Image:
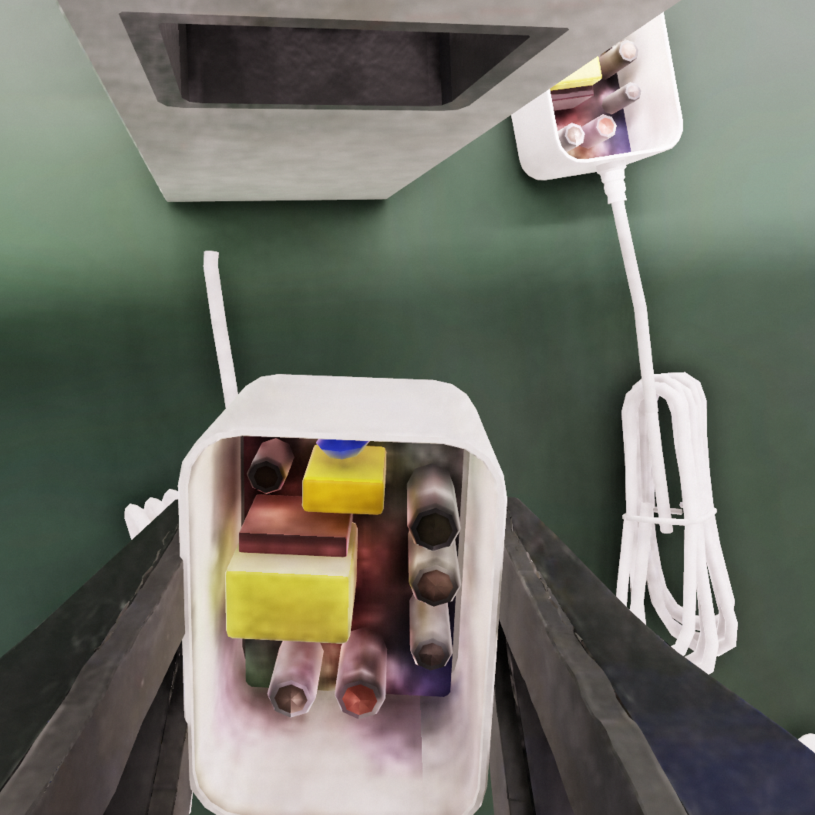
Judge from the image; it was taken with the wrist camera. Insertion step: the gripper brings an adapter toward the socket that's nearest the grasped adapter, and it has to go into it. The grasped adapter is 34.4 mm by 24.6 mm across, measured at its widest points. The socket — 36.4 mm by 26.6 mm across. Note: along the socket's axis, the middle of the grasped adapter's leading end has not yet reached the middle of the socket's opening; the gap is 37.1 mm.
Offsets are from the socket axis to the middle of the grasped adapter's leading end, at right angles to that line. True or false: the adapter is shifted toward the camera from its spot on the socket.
False
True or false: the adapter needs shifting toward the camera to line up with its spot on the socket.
True
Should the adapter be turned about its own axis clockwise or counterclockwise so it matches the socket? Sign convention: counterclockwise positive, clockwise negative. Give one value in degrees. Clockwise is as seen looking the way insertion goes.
-14
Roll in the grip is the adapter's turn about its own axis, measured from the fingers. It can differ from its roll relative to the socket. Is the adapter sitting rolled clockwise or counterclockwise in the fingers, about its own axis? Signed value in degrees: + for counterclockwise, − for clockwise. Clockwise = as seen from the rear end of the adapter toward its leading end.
3
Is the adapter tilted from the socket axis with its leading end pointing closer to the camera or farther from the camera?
closer
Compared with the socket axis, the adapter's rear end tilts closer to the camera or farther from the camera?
farther
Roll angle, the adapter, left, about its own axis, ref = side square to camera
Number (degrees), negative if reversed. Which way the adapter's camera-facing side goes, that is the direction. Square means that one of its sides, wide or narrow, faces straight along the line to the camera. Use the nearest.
4
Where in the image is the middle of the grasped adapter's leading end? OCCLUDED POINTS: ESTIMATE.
(350, 395)
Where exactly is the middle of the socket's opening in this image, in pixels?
(334, 73)
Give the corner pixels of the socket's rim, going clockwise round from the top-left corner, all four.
(159, 22), (531, 35), (451, 106), (177, 102)
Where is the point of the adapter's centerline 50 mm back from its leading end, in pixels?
(342, 759)
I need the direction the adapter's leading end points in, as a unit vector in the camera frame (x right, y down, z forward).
[0.03, -0.98, -0.20]
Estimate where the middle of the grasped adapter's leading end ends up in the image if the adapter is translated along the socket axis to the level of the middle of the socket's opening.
(337, 78)
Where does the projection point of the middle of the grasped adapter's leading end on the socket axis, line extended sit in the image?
(347, 397)
